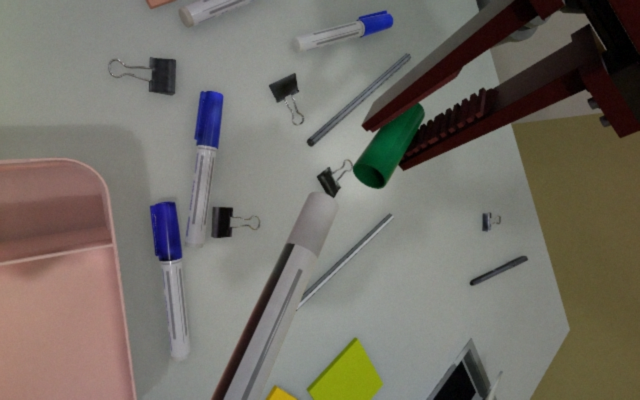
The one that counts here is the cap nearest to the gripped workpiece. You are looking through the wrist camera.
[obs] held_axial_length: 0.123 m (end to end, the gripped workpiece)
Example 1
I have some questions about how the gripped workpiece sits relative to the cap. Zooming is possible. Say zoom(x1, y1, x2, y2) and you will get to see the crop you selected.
zoom(220, 110, 420, 310)
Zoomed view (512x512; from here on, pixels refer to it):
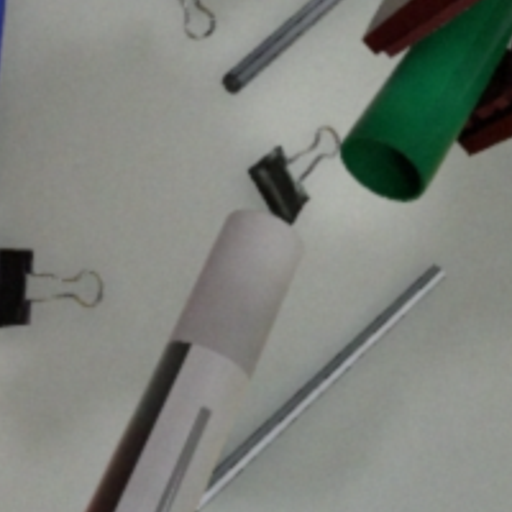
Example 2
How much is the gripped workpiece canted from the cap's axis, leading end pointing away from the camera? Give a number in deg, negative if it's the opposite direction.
+2
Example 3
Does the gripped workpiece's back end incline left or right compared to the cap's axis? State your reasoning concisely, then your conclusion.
Leading end at (266, 232)
30 mm back along its center line: (189, 402)
If it were straight, that would be at (158, 387)
The difference has a component of 34.3 px right
At about 7.01 px/mm, that's 34.3 / 7.01 = 4.9 mm
Its back end leans asin(4.9 / 30) = 9° that way, so its leading end points left
=> Right
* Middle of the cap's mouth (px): (381, 169)
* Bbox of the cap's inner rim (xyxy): [344, 138, 420, 198]
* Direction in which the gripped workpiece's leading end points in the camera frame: [0.37, -0.81, 0.47]
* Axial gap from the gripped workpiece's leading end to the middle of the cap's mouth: 21.2 mm
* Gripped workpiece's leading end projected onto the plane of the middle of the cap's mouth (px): (331, 137)
